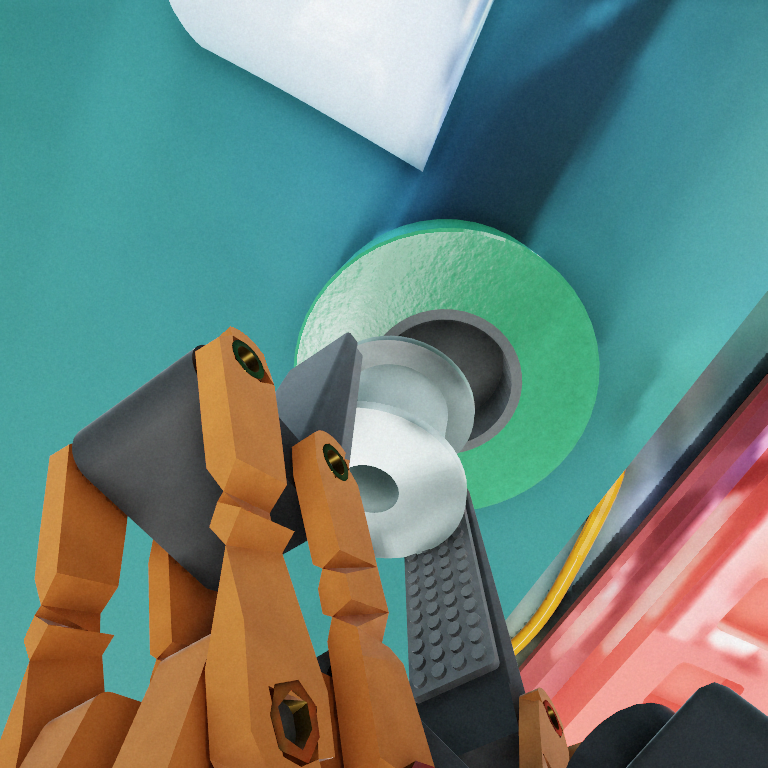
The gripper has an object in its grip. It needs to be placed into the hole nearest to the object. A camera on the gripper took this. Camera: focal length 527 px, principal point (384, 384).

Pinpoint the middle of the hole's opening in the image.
(442, 385)
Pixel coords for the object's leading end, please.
(395, 406)
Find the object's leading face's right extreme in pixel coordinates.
(474, 414)
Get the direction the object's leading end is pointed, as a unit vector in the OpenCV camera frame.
[0.20, -0.50, 0.84]
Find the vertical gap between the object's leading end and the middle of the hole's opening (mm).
32.2
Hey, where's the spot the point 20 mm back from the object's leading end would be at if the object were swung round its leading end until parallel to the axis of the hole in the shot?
(391, 435)
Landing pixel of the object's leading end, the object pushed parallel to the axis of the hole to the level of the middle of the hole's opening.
(400, 371)
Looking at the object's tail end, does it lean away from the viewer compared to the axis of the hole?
Yes
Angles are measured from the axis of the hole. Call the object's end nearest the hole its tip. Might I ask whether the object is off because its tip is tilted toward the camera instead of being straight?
Yes
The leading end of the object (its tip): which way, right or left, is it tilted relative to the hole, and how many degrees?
Right, 7°
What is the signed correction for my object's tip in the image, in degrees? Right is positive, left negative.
-7°
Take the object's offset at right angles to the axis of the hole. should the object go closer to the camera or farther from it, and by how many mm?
farther from the camera, 5.0 mm
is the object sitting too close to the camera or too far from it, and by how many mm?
too close to the camera, 5.0 mm
